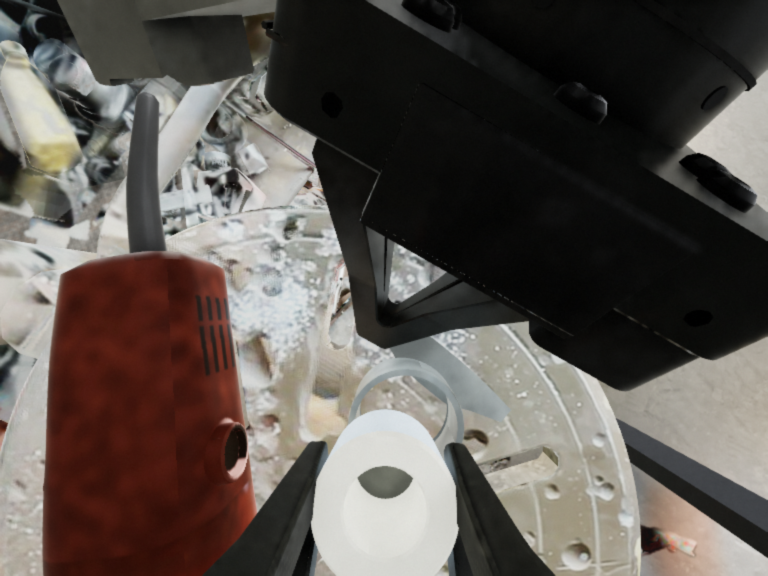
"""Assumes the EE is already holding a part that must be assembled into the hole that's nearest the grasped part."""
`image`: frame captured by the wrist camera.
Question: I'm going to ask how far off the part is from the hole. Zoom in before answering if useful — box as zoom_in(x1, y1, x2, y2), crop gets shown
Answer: zoom_in(240, 296, 520, 576)
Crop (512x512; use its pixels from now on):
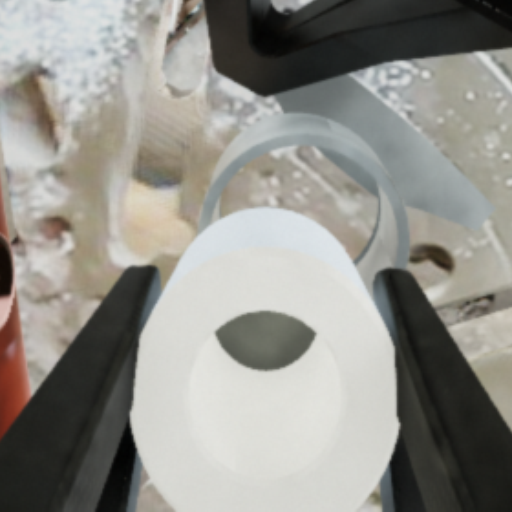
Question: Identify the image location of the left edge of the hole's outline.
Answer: (208,242)
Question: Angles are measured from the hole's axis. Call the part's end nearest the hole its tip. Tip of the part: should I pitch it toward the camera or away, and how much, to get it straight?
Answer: Toward, 9°
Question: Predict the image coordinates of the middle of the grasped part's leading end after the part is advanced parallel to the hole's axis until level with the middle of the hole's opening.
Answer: (266,293)
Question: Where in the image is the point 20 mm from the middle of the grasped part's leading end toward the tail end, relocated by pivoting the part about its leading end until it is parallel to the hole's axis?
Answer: (263,377)
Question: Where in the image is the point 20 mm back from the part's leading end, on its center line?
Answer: (265,355)
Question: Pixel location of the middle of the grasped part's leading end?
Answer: (265,308)
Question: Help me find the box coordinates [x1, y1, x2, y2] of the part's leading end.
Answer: [168, 207, 362, 416]
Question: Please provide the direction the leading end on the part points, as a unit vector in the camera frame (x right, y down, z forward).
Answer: [0.01, 0.18, 0.98]
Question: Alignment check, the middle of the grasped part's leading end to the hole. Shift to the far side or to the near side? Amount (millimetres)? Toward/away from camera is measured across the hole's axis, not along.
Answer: 9.6 mm to the near side
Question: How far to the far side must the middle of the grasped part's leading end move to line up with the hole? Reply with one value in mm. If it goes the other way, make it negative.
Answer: -9.6
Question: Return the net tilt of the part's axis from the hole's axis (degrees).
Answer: 9
